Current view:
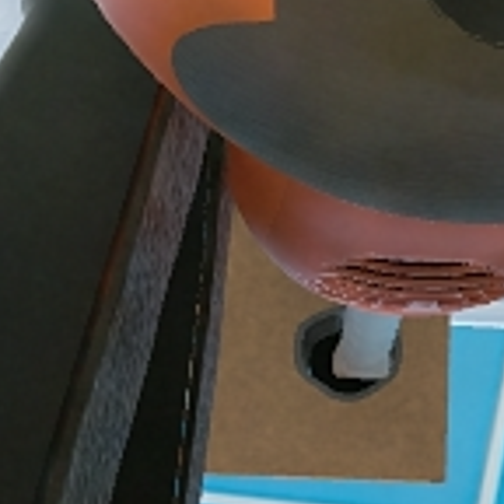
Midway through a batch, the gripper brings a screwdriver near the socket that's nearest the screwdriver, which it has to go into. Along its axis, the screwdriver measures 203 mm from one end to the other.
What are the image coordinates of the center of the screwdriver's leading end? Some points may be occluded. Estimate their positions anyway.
[358, 374]
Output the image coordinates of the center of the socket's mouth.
[347, 349]
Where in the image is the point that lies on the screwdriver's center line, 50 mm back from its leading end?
[374, 298]
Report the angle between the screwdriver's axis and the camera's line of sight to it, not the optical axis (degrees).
8°
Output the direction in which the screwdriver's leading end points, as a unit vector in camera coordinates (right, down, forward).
[0.00, 0.21, 0.98]
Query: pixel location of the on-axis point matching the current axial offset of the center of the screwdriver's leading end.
[347, 349]
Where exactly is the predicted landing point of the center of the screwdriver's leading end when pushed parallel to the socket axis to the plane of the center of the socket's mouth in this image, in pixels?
[358, 375]
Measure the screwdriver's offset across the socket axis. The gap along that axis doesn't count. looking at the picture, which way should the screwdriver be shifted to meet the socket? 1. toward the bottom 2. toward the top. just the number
2
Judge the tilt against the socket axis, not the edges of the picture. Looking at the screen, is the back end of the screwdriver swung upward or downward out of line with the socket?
upward
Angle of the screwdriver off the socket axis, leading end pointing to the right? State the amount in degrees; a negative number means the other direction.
-2
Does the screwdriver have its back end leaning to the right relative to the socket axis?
Yes
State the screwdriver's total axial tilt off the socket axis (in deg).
6°
